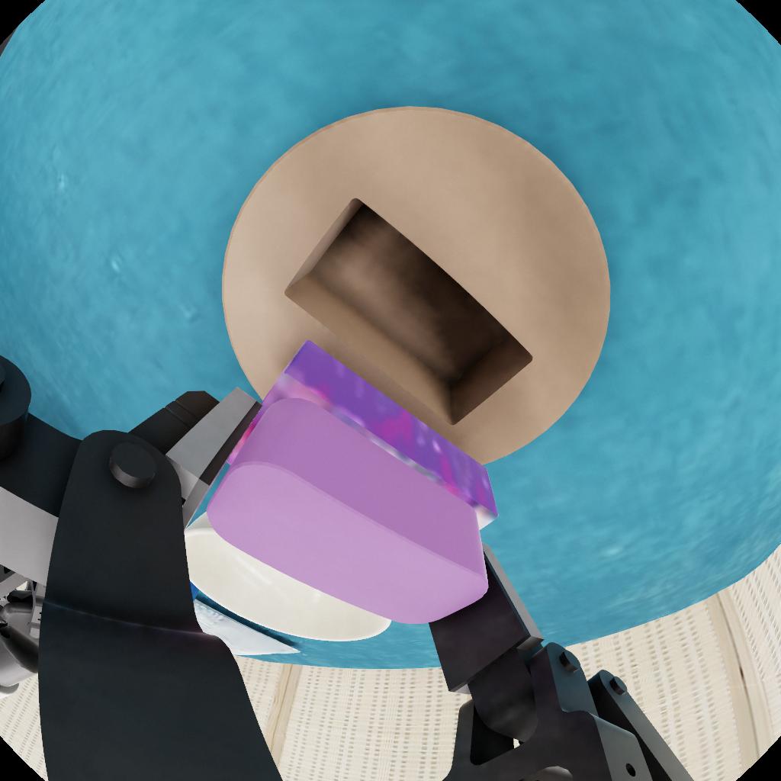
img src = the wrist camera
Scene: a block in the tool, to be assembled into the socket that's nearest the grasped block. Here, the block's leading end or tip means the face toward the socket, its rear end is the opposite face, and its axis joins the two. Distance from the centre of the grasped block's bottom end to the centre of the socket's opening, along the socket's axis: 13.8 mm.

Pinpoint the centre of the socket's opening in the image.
[410, 323]

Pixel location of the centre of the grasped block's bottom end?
[370, 448]

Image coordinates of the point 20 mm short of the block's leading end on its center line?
[362, 499]

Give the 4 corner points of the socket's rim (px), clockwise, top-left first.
[354, 196], [534, 358], [452, 426], [282, 293]

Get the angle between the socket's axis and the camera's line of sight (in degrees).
21.4°

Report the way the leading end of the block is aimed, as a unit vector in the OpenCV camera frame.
[0.05, -0.47, 0.88]

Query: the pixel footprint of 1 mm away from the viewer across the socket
3.6

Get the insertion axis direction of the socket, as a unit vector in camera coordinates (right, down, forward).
[0.11, -0.53, 0.84]

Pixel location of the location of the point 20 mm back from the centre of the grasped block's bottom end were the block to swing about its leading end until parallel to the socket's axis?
[357, 503]

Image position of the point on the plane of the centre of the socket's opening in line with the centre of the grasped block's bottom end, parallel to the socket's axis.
[377, 418]

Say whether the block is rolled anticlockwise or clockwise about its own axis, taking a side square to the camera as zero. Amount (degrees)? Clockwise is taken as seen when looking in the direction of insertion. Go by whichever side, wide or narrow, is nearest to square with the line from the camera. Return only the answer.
clockwise, 30.1°

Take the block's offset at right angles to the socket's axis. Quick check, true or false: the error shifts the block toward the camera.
False

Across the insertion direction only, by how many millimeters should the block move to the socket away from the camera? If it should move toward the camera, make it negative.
-32.4 mm

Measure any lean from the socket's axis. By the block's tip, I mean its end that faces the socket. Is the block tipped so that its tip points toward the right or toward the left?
Its tip points toward the left.

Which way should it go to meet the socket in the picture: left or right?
Right

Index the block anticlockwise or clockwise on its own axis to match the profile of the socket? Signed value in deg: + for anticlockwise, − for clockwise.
-1.4

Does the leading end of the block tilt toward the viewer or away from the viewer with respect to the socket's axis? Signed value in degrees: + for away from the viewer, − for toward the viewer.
4.6

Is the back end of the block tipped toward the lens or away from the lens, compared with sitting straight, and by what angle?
Toward the lens, 4.6°
